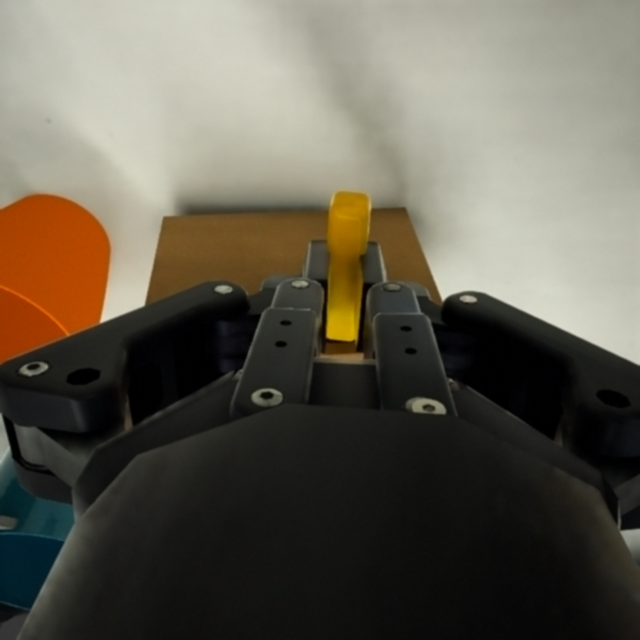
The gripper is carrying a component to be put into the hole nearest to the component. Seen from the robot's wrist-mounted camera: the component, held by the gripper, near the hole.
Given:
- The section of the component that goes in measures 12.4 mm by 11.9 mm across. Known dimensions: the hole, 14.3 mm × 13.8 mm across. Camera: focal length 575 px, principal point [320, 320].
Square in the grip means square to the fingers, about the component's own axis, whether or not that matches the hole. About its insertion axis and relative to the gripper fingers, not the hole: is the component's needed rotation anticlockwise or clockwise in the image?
anticlockwise

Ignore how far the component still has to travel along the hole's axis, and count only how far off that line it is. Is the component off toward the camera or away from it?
toward

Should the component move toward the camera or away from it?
away

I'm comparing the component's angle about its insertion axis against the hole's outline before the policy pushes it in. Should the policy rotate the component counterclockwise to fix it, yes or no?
Yes.
